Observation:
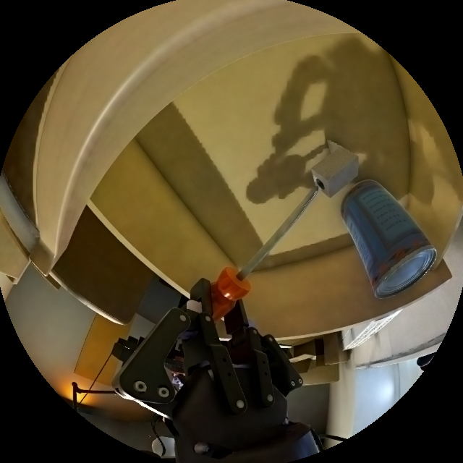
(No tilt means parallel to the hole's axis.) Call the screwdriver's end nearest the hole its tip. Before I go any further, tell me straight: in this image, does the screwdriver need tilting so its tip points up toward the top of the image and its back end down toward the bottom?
No
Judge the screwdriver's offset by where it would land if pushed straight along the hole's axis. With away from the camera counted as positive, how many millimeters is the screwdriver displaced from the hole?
4.1 mm
